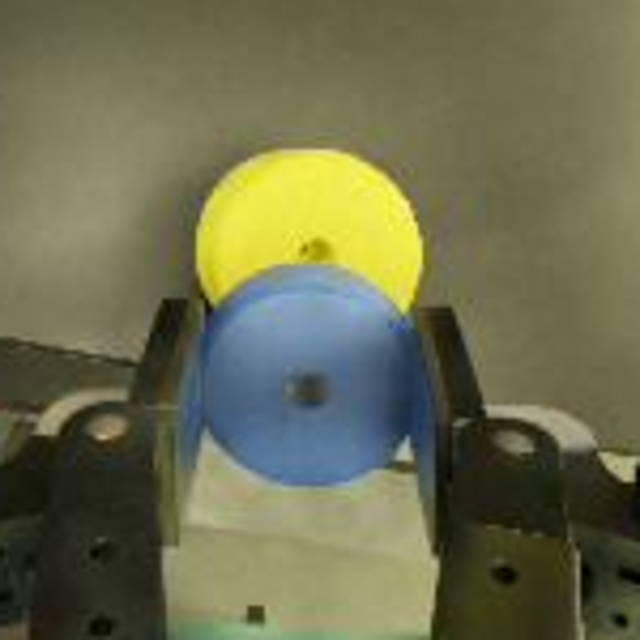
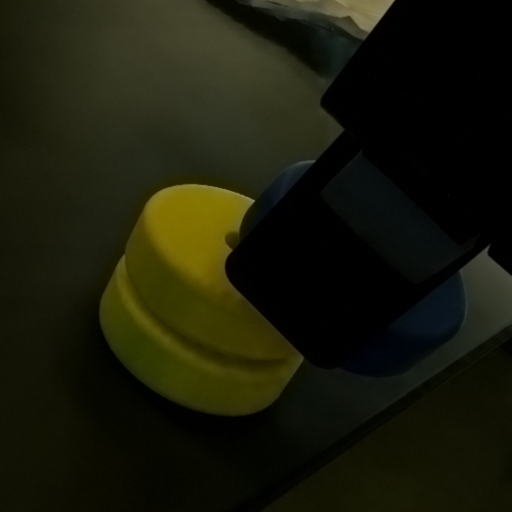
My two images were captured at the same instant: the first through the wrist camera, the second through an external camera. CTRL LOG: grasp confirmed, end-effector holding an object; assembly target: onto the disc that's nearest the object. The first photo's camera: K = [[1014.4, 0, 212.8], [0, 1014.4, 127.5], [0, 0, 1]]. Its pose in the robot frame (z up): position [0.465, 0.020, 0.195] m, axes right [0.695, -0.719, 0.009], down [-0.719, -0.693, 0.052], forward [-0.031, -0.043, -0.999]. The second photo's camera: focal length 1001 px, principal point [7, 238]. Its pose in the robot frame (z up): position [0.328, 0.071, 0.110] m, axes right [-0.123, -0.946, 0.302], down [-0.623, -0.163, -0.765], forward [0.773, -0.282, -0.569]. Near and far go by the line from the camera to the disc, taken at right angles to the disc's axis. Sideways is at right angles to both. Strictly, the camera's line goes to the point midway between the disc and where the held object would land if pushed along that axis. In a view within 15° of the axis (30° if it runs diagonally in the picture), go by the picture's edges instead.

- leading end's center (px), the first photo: [307, 358]
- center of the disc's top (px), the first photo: [317, 258]
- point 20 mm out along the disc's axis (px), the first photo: [332, 281]
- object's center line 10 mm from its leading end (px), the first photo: [307, 387]
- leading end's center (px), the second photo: [330, 284]
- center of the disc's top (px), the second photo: [242, 244]
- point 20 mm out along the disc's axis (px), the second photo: [296, 150]
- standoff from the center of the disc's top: 0.004 m
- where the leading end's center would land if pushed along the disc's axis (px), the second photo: [318, 303]
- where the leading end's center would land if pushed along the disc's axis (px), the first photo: [304, 351]
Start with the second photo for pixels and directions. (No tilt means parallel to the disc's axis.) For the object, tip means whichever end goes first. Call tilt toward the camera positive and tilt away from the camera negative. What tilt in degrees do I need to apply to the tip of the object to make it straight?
+7°
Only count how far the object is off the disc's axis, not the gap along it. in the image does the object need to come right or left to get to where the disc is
left
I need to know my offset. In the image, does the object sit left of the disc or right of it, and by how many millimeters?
Right of it, 16 mm
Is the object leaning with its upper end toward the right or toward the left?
Its upper end is leaning toward the right.
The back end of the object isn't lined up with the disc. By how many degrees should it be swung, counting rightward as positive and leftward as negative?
-11°
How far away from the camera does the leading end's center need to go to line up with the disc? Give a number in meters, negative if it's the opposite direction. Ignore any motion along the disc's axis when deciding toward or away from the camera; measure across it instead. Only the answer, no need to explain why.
+0.005
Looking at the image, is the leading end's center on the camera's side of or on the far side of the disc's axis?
camera's side
